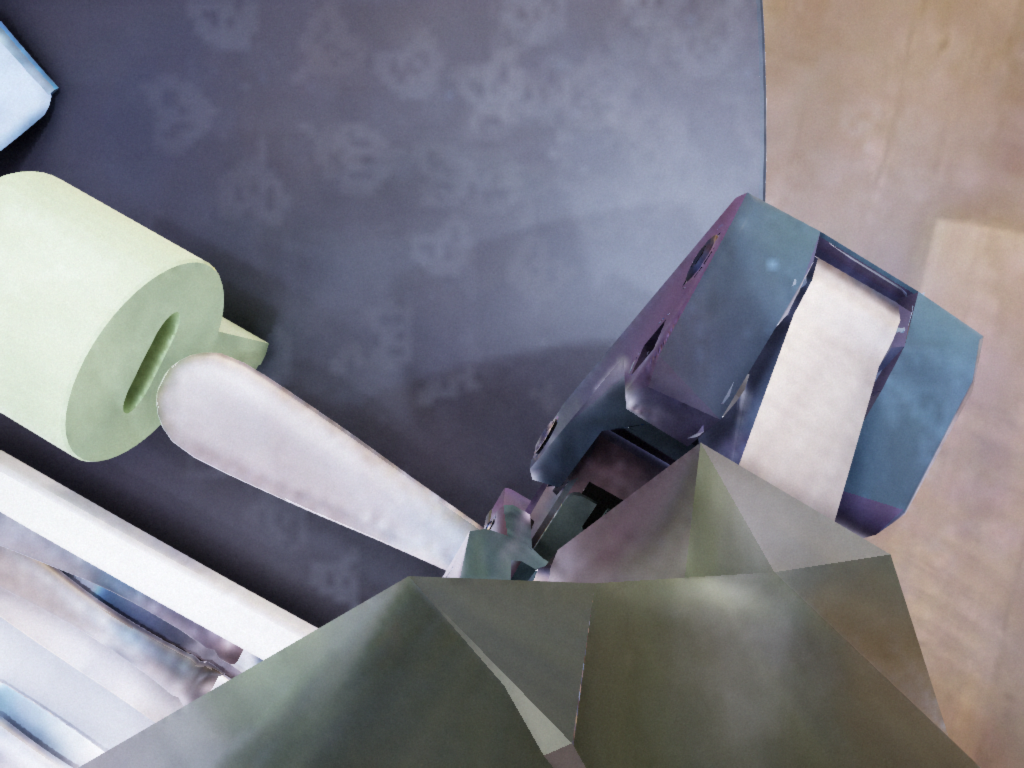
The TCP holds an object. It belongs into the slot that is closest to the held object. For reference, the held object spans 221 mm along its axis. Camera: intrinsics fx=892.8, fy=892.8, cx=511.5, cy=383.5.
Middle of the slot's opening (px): (151, 363)
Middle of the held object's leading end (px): (163, 378)
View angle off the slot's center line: 64.1°
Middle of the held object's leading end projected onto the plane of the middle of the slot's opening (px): (137, 363)
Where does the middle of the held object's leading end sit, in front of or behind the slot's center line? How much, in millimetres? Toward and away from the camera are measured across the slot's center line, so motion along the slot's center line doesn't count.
In front, 4.8 mm
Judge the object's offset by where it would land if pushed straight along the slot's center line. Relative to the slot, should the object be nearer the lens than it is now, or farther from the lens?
Farther
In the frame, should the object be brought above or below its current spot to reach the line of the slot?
Above
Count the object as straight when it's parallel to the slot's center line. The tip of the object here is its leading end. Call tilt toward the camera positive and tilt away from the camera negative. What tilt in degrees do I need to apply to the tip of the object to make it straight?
-8.6°
